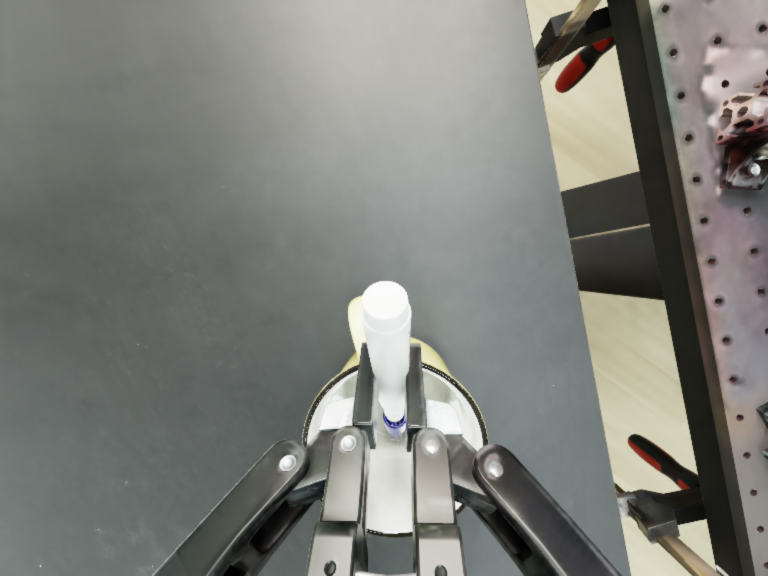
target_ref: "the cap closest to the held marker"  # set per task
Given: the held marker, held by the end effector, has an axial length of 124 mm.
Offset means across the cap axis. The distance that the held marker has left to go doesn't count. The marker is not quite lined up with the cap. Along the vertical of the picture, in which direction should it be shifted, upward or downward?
Upward

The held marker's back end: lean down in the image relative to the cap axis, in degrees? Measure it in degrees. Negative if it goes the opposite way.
1
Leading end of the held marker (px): [394, 411]
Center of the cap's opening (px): [394, 415]
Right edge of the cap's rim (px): [405, 415]
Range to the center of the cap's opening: 21.5 cm
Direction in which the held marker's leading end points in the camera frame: [0.05, 0.58, 0.81]
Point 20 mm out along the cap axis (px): [394, 407]
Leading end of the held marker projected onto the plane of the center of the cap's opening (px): [395, 418]
